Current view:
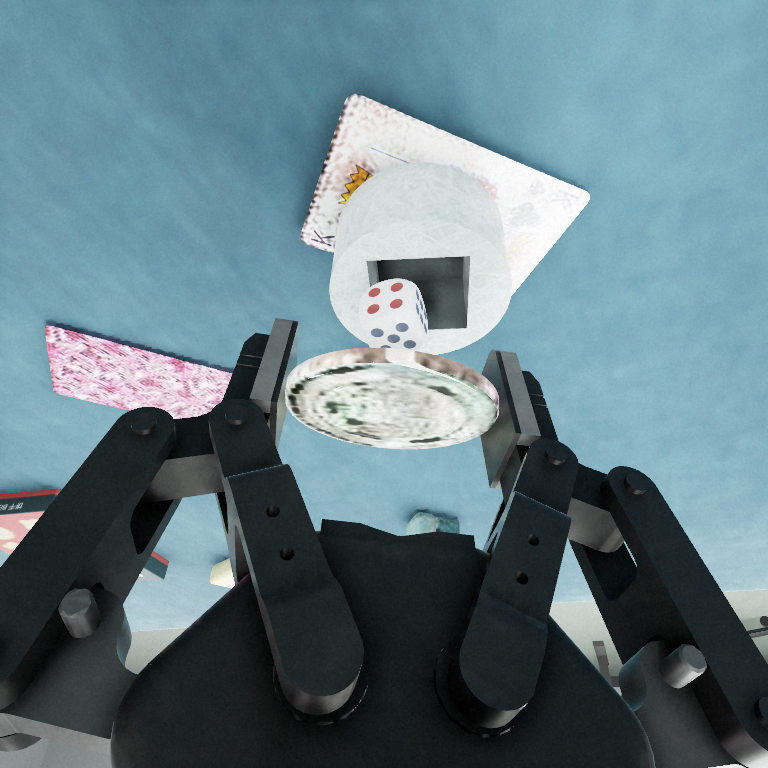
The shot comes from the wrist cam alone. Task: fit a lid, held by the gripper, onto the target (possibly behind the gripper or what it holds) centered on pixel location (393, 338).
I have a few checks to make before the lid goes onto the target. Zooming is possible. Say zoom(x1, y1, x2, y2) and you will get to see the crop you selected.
zoom(230, 210, 570, 550)
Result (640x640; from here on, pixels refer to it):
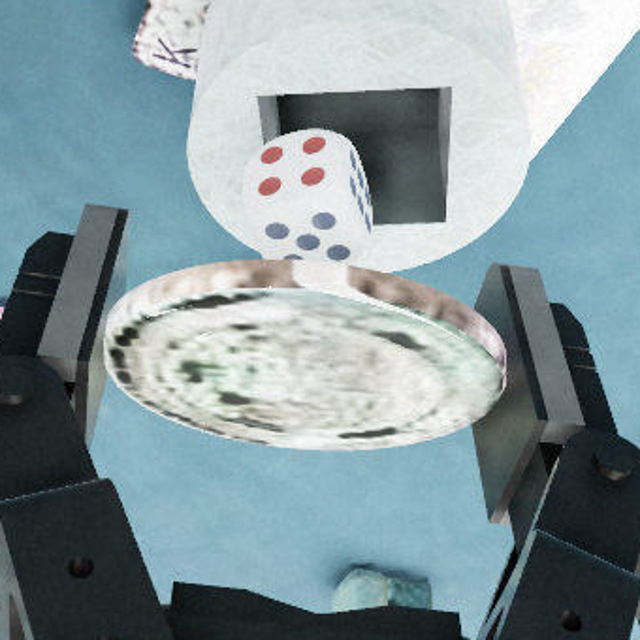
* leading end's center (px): (303, 360)
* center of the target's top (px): (308, 241)
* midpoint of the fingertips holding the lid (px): (304, 288)
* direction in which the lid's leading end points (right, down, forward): [0.08, -0.89, 0.44]
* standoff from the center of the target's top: 20 mm
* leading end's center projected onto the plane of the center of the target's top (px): (306, 262)
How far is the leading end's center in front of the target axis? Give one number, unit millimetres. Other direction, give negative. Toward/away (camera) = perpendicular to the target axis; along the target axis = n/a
-5
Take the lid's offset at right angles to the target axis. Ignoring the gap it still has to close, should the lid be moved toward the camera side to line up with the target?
Yes
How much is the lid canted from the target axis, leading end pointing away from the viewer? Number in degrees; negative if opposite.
-11
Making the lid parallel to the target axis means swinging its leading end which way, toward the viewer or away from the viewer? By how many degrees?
away, 11 degrees
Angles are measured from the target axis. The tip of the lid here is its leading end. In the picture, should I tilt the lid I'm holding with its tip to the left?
Yes
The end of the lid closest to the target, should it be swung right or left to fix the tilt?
It should be swung left.
